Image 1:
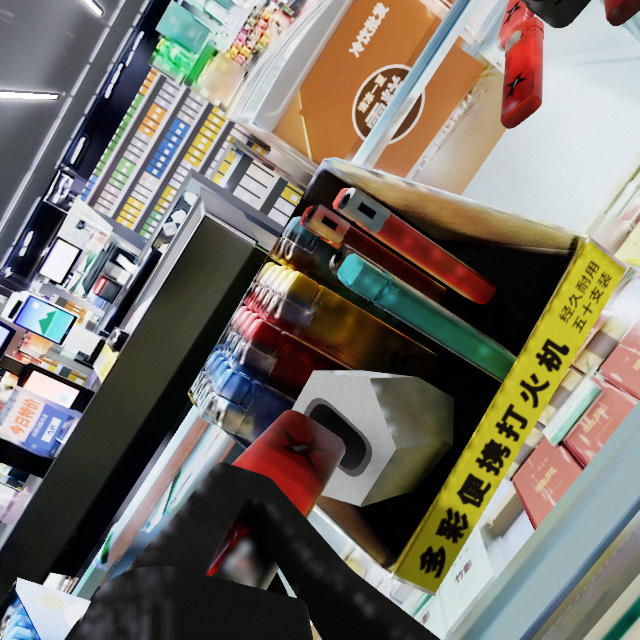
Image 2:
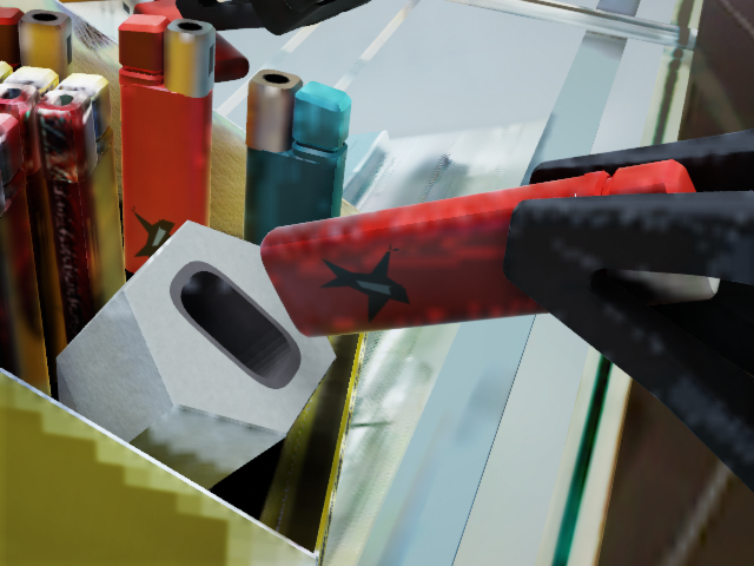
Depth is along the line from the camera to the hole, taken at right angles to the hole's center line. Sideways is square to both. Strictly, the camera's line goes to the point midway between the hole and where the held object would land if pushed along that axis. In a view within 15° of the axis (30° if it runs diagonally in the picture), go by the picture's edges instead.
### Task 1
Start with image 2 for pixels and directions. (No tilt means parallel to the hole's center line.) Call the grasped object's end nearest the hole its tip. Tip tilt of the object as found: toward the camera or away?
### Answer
As found, the tip is tilted 6° toward the camera.

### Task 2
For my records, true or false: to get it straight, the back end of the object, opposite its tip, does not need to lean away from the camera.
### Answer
True

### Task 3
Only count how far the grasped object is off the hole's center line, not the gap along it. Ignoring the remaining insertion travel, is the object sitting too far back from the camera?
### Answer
Yes.

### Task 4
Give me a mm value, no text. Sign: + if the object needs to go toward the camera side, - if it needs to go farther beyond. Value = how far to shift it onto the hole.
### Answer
3.0

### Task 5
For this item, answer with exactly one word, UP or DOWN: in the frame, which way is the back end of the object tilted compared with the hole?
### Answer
DOWN
